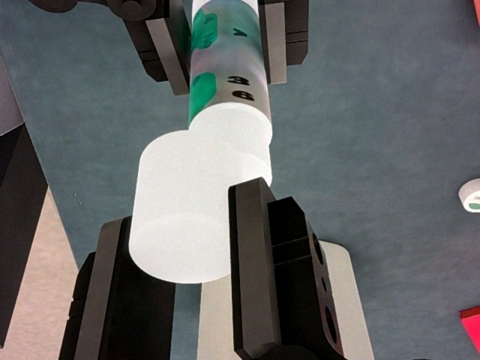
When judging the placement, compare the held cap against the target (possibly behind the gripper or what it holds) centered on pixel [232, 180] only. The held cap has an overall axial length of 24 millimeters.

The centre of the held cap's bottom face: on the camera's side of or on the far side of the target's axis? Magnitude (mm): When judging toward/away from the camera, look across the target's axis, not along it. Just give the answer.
11 mm to the camera's side
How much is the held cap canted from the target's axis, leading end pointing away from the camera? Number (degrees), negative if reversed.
0
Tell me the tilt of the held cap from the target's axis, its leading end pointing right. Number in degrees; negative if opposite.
0
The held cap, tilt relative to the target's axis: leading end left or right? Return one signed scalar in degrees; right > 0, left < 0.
0
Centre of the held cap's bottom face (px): (191, 167)
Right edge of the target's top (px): (272, 180)
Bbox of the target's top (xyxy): [192, 151, 271, 205]
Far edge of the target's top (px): (231, 206)
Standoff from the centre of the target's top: 7 mm
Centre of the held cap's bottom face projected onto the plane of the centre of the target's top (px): (192, 147)
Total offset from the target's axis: 15 mm
